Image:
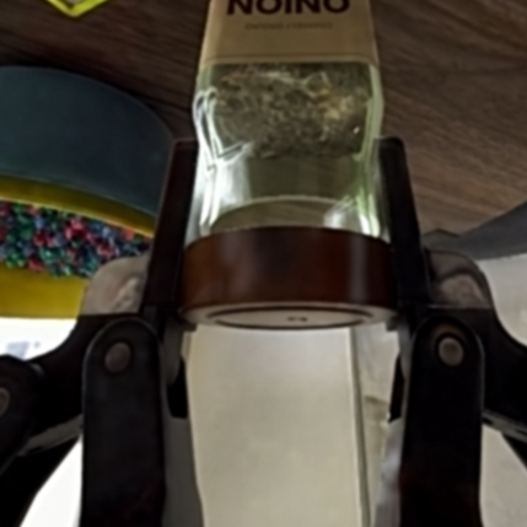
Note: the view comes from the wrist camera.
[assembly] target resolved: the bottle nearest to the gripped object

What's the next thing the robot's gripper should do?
Tilt the gripped object's back end 5° to the near side, pivoting on its leading end. Shift the gripped object 4 mm to the near side. Then push it straight on.
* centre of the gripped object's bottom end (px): [290, 254]
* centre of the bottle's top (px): [290, 233]
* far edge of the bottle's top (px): [290, 262]
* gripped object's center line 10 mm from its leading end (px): [290, 306]
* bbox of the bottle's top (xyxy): [201, 195, 380, 262]
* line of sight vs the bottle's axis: 70°
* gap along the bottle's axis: 3 mm
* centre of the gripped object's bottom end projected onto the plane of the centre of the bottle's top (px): [290, 240]
